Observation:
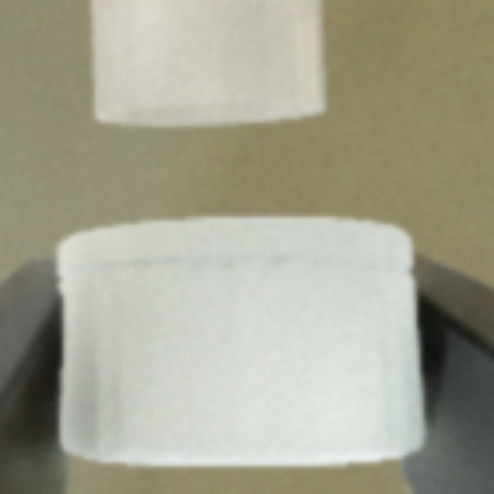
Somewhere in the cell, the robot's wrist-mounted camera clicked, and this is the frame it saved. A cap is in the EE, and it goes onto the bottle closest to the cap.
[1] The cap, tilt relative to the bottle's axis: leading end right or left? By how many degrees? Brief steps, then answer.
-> Leading end at (231, 240)
10 mm back along its center line: (235, 349)
If it were straight, that would be at (234, 348)
The difference has a component of 0.6 px right
At about 10.88 px/mm, that's 0.6 / 10.88 = 0.1 mm
Its rear end leans asin(0.1 / 10) = 1° that way, so its leading end points left
=> 1° left
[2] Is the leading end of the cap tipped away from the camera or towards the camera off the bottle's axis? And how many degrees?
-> 8° away
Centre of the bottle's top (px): (209, 114)
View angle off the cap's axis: 83°
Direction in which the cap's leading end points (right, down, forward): [-0.01, -0.98, 0.21]
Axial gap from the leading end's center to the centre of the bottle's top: 13.4 mm
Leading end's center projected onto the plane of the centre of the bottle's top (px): (226, 98)
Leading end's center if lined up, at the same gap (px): (212, 239)
